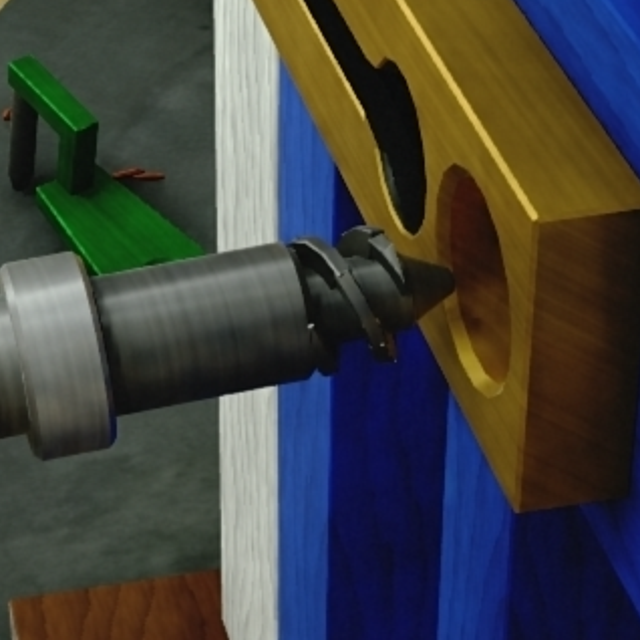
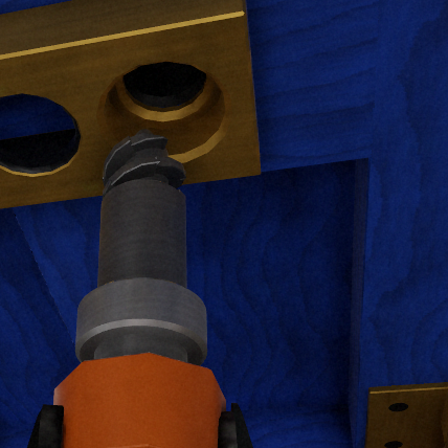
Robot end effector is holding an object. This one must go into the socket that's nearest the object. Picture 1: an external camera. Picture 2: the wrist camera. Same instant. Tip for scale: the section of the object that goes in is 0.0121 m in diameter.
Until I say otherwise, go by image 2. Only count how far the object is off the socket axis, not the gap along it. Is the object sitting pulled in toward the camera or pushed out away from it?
Pushed out away from the camera, 2.7 mm.
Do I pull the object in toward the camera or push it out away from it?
Pull it in toward the camera, 2.7 mm.
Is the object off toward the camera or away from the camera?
away from the camera
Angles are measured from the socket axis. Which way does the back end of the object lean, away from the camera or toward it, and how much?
Away from the camera, 4 degrees.
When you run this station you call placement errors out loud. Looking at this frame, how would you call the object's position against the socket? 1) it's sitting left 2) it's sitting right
1
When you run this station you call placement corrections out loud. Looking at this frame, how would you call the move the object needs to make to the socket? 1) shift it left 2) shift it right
2
